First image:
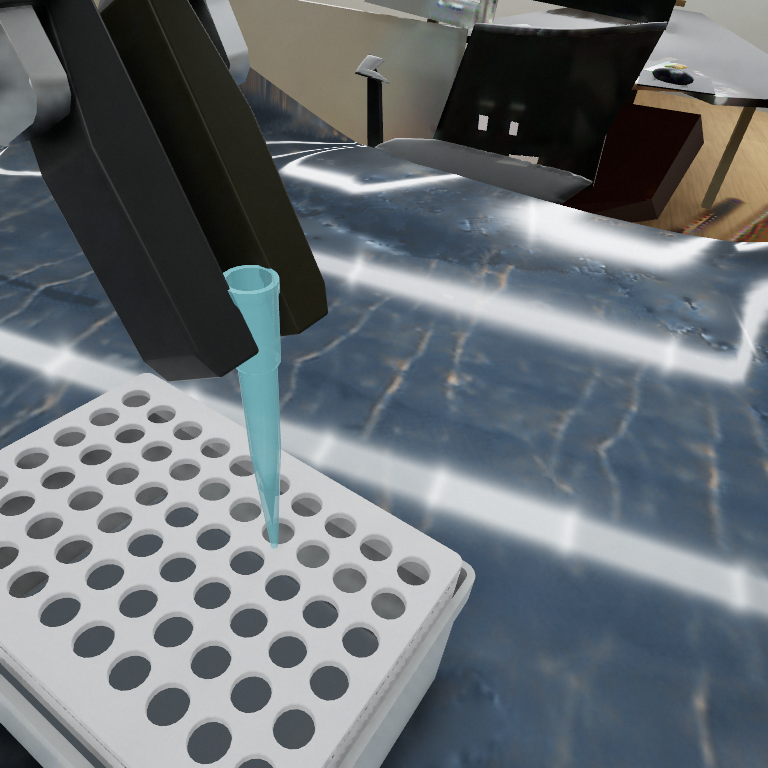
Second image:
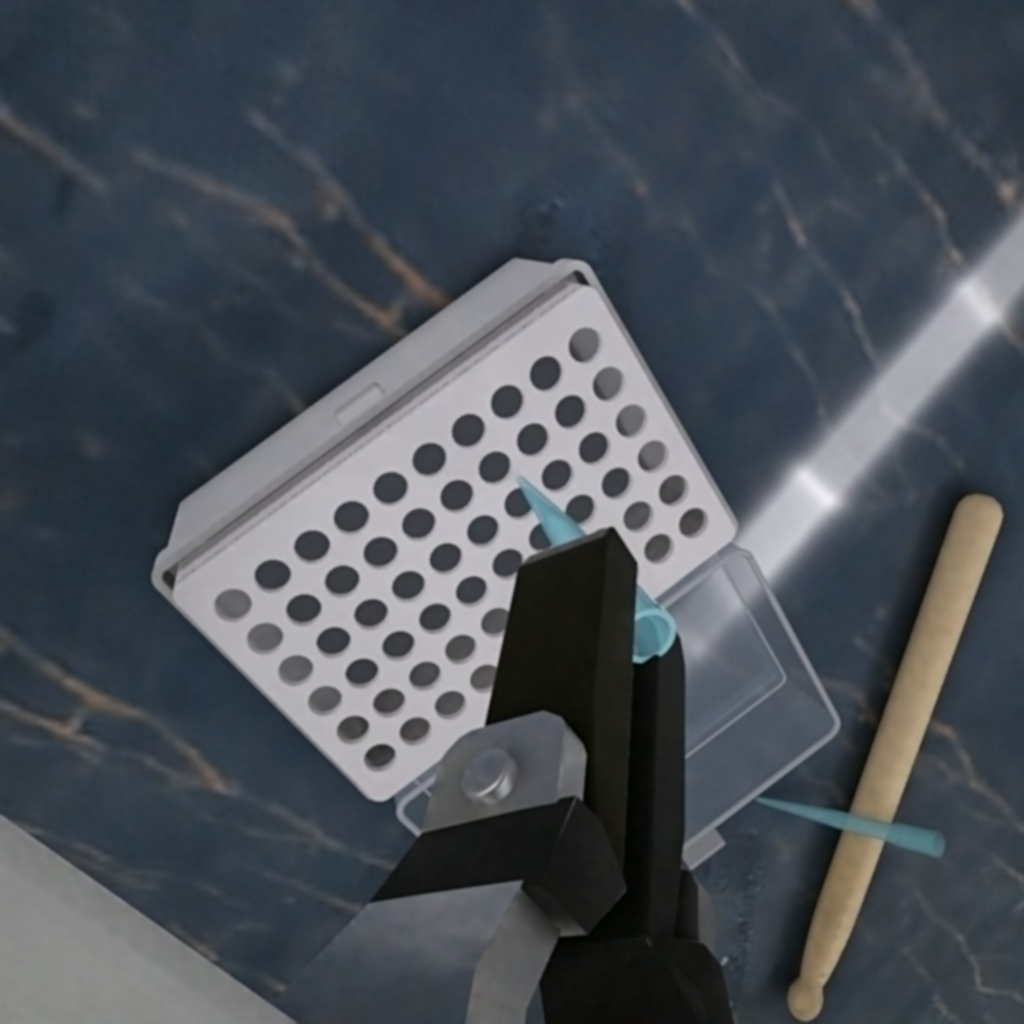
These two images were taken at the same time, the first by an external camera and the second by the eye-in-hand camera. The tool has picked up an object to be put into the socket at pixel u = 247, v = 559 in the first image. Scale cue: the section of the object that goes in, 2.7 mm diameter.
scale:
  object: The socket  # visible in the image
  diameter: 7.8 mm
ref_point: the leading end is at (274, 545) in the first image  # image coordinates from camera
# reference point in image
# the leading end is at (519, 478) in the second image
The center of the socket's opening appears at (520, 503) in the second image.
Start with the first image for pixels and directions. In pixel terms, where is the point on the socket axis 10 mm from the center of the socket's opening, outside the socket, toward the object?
(246, 531)
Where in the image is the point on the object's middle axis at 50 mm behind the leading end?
(259, 374)
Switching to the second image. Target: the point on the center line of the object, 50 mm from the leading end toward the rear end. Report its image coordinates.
(602, 578)
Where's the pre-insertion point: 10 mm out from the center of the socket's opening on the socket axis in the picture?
(533, 518)
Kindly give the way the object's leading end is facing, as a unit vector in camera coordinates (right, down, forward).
[-0.28, -0.38, 0.88]
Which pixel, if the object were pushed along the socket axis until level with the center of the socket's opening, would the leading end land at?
(517, 476)
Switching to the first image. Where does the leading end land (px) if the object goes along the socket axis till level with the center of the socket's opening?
(274, 549)
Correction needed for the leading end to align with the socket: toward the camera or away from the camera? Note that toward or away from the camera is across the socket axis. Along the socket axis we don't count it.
Toward
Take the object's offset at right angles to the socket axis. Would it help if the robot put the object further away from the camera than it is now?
No
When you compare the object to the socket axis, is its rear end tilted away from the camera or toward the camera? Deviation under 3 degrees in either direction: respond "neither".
neither
